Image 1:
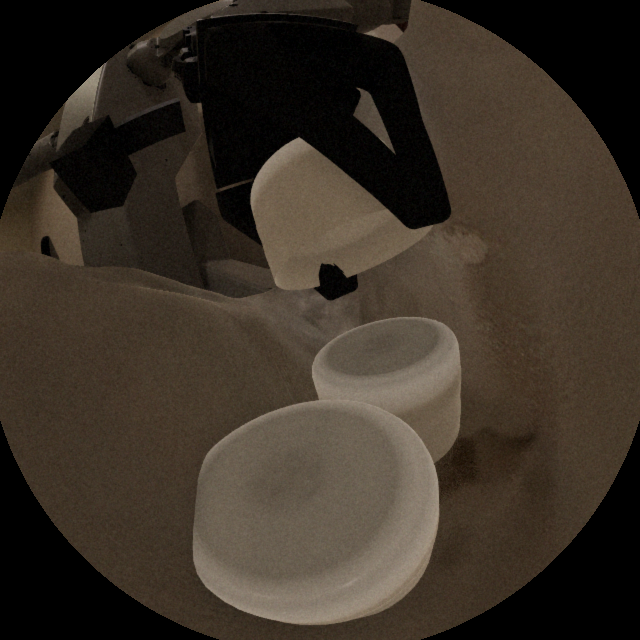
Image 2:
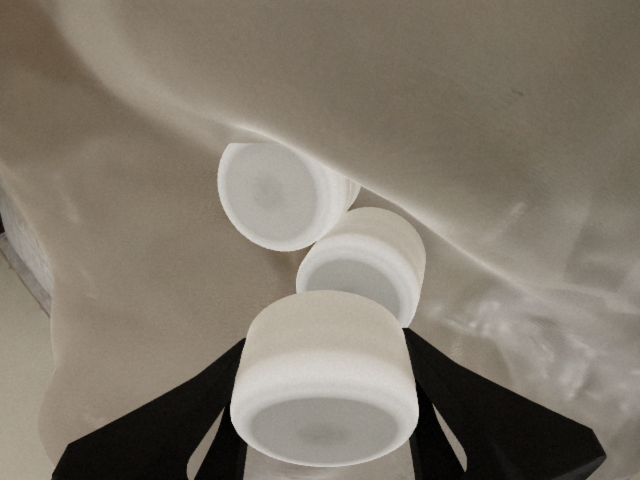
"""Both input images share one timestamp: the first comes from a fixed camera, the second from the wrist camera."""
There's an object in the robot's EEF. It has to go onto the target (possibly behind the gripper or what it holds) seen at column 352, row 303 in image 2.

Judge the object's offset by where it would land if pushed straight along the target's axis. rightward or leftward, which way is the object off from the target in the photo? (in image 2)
leftward
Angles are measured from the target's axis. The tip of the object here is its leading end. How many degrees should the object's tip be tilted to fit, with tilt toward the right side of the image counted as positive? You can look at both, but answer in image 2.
18.4°
